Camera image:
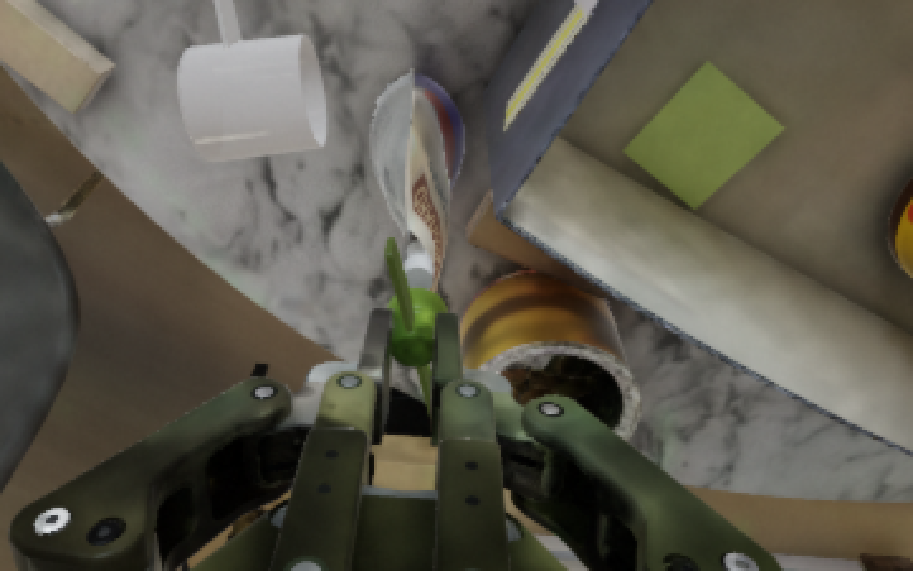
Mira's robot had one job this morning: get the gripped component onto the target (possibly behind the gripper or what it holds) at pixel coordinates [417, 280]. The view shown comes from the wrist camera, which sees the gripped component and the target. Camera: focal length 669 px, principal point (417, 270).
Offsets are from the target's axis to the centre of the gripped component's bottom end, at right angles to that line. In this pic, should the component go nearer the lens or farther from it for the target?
Nearer

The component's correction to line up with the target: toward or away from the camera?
Toward

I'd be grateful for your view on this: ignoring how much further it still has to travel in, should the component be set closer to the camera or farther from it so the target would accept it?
closer
